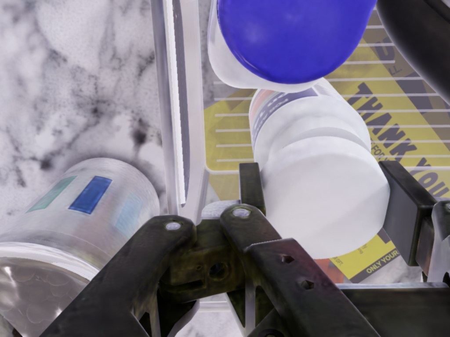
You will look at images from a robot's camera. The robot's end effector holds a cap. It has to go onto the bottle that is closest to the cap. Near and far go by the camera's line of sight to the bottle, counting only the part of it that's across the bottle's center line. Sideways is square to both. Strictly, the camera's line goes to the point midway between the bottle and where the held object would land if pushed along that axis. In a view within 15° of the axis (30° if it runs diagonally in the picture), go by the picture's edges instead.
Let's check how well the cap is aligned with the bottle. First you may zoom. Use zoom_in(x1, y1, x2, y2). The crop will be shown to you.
zoom_in(210, 80, 420, 290)
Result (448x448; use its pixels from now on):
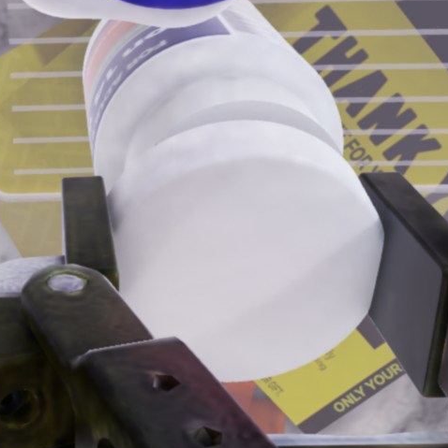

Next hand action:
Tilt the cap's tail end 3 degrees right and 7 degrees toward the camera, pivoting on its leading end. Move the cap 4.1 mm right and 2.6 mm away from the camera. Then guide it straight on.
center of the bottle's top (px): (240, 204)
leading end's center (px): (230, 239)
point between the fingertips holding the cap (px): (223, 221)
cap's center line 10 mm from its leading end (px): (240, 274)
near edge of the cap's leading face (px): (182, 130)
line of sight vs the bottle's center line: 27 degrees
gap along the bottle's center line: 16.1 mm
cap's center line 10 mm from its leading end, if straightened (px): (240, 267)
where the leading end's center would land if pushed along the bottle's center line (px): (215, 201)
